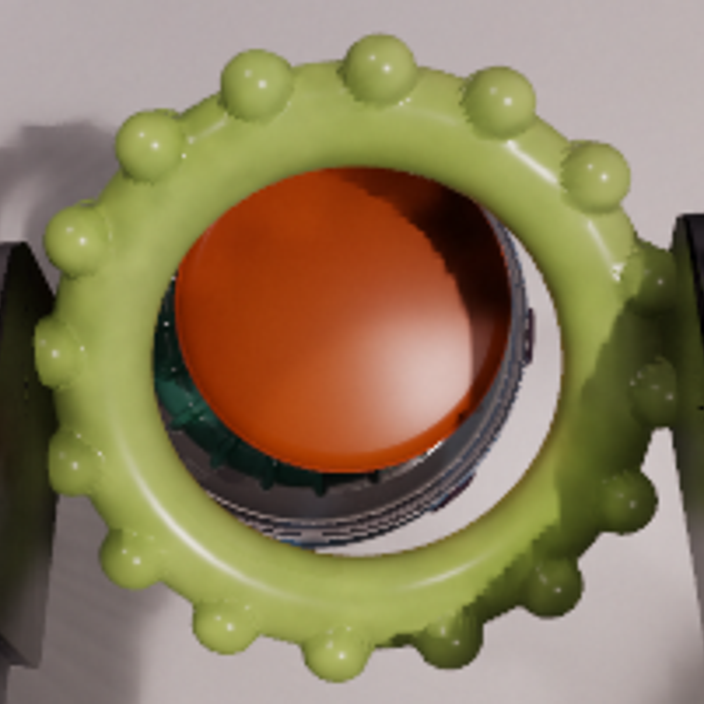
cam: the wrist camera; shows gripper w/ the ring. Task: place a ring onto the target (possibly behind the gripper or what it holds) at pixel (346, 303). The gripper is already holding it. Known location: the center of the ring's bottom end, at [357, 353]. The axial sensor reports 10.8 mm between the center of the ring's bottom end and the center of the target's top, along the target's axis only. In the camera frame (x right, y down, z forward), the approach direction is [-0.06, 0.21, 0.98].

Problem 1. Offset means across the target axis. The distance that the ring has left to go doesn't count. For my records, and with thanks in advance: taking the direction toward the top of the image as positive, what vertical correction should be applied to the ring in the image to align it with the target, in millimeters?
+5.8 mm
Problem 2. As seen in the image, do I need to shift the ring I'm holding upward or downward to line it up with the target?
upward
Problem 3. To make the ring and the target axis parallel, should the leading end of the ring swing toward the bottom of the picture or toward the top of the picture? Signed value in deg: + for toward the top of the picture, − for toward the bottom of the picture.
-15
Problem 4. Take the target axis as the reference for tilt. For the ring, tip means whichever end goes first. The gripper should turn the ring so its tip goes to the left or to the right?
So the tip goes to the left.
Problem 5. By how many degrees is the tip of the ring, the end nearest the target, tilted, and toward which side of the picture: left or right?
5° to the right
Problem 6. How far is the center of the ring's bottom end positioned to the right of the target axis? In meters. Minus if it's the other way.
0.0004
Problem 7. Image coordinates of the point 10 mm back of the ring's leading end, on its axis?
[357, 378]
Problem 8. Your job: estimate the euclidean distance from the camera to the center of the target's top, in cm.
14.2 cm
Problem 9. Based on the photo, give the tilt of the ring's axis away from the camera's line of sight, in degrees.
15
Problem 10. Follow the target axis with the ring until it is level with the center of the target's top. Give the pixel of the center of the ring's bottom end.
[350, 352]
